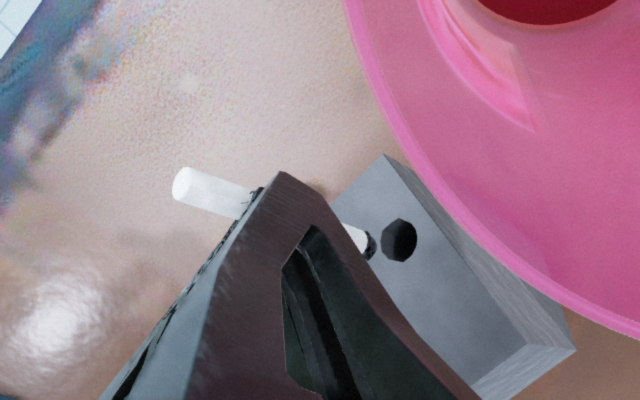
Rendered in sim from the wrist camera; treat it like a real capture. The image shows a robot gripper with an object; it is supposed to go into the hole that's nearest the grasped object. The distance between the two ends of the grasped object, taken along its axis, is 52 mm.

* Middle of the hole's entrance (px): (399, 240)
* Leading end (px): (373, 249)
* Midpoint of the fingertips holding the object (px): (278, 211)
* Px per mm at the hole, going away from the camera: 3.4
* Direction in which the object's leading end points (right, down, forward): [0.74, 0.28, 0.61]
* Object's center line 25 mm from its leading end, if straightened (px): (311, 229)
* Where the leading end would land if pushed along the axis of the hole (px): (404, 259)

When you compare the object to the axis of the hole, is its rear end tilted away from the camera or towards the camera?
Away

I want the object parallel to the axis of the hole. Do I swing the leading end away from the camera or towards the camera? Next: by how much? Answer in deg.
14.2° away

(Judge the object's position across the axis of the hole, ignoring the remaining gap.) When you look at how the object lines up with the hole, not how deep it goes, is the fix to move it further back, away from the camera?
Yes

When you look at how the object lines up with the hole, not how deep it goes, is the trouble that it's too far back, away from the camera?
No
